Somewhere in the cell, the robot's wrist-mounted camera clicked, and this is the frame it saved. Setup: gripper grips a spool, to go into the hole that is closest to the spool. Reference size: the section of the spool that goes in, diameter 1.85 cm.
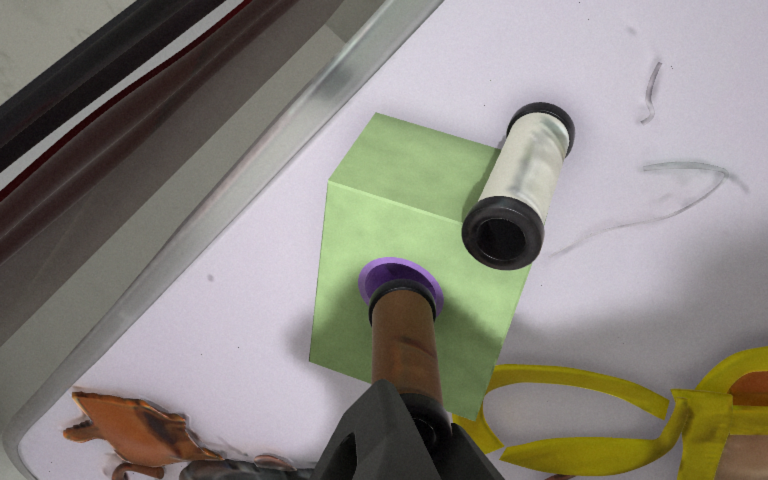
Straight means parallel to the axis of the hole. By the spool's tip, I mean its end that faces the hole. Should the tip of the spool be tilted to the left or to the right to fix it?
The tip should be tilted to the right.
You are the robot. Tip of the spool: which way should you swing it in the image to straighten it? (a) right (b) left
a
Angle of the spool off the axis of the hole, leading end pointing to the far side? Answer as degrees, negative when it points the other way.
19
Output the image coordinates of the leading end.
(401, 307)
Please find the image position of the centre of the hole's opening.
(400, 292)
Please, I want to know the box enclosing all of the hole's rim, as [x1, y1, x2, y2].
[364, 263, 436, 320]
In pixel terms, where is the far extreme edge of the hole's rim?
(389, 316)
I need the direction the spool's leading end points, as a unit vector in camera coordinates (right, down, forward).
[-0.01, -0.42, 0.91]
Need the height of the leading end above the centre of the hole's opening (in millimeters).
5.3
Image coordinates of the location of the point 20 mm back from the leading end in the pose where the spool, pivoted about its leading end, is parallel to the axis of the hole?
(378, 358)
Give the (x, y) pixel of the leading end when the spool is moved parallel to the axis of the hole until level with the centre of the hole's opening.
(407, 294)
